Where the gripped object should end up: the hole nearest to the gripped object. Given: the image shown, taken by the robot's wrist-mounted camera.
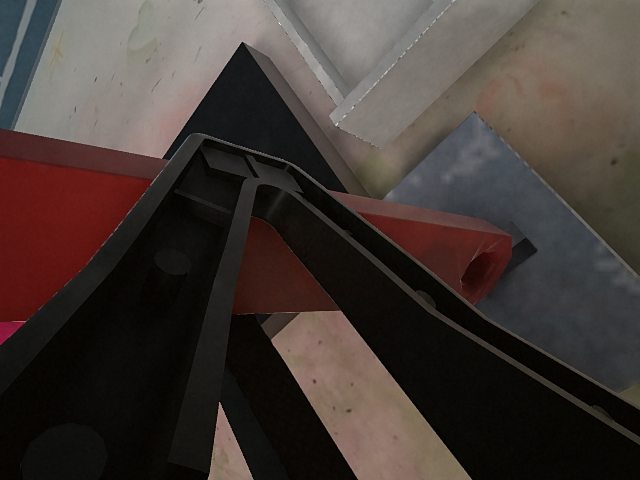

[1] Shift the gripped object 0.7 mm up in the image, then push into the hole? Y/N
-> No. Tilt the gripped object's rear end 2 degrees up in the image and 14 degrees toward the camera, pivoting on its leading end. Twist it 20 degrees clockwise, as seen from its rear end. Then make that move, and push it straight in.

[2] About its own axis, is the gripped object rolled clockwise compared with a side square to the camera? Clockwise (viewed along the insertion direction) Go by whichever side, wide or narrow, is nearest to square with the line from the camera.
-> Yes

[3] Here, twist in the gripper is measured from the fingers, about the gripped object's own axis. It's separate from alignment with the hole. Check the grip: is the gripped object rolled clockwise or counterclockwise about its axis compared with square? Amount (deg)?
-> Counterclockwise, 15 degrees
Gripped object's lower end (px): (488, 263)
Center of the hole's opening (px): (490, 261)
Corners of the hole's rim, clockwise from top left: (448, 270), (511, 220), (538, 250), (470, 300)
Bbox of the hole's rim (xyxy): [448, 220, 538, 300]
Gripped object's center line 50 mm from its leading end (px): (339, 252)
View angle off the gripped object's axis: 31 degrees
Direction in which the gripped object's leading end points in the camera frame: [0.78, 0.07, 0.62]
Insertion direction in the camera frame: [0.60, 0.09, 0.79]
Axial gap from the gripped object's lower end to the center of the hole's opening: 2.0 mm
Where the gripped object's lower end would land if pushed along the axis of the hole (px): (490, 264)
